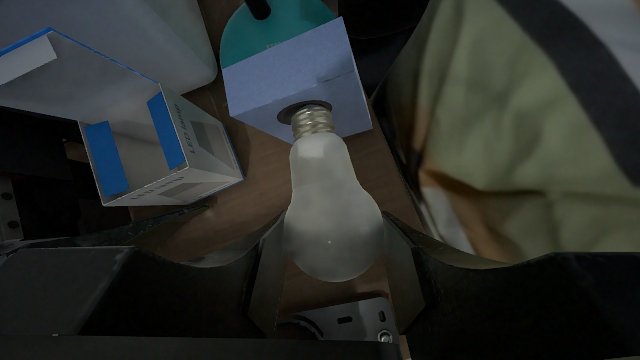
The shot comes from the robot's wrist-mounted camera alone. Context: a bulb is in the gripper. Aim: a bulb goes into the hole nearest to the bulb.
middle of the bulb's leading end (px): (309, 107)
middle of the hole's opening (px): (304, 113)
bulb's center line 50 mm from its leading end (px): (324, 186)
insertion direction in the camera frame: [-0.21, -0.97, 0.11]
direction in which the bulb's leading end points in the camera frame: [-0.19, -0.97, 0.13]
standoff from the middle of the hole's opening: 0.19 cm
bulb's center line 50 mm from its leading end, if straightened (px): (325, 186)
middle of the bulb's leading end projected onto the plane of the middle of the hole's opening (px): (308, 104)
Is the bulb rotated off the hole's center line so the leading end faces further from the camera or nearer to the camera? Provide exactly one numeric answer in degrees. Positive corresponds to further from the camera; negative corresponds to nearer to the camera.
1
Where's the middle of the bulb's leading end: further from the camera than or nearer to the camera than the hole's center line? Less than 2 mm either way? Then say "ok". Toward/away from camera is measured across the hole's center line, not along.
nearer
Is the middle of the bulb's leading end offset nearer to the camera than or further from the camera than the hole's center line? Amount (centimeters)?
nearer, 1.27 cm
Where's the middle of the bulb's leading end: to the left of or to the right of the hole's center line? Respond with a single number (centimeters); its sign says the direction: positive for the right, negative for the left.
0.35
